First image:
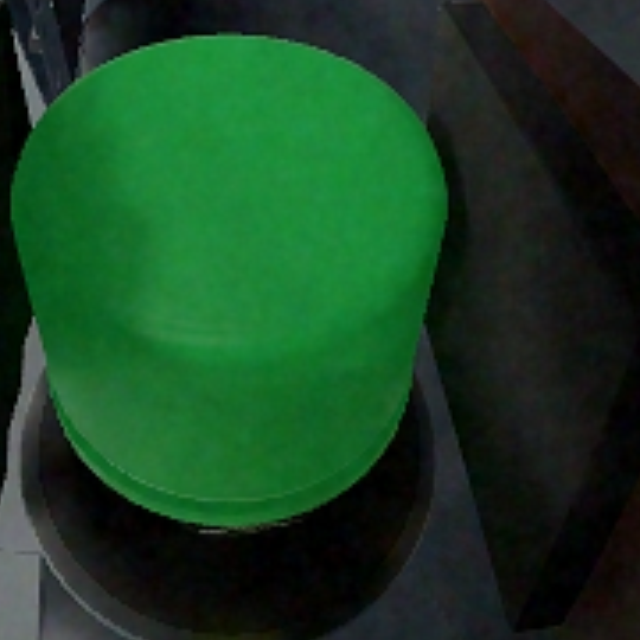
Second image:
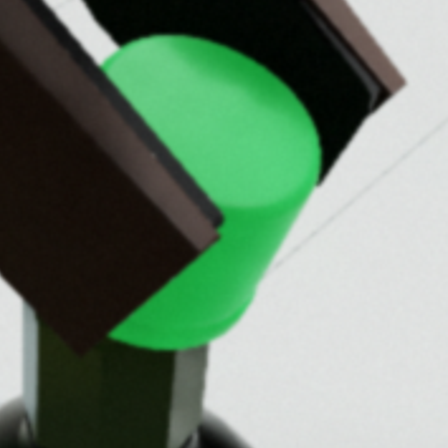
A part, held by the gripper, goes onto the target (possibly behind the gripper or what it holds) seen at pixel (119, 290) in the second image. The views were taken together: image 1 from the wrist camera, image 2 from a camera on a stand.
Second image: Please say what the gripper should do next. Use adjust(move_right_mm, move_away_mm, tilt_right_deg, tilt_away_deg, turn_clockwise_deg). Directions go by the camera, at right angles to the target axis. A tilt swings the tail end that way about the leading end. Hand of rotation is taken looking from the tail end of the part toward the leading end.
adjust(-2.4, 0.6, -16, 10, 0)
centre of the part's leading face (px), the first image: [230, 363]
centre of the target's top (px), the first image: [237, 402]
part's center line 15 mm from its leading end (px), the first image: [229, 257]
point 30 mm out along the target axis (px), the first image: [251, 322]
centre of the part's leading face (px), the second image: [140, 253]
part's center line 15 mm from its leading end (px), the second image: [181, 176]
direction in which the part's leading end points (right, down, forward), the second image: [-0.35, 0.57, 0.74]
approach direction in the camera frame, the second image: [-0.08, 0.75, 0.66]
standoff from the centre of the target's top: 6.7 mm
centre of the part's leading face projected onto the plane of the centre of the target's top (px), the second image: [137, 295]
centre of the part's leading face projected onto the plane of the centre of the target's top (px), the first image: [228, 377]
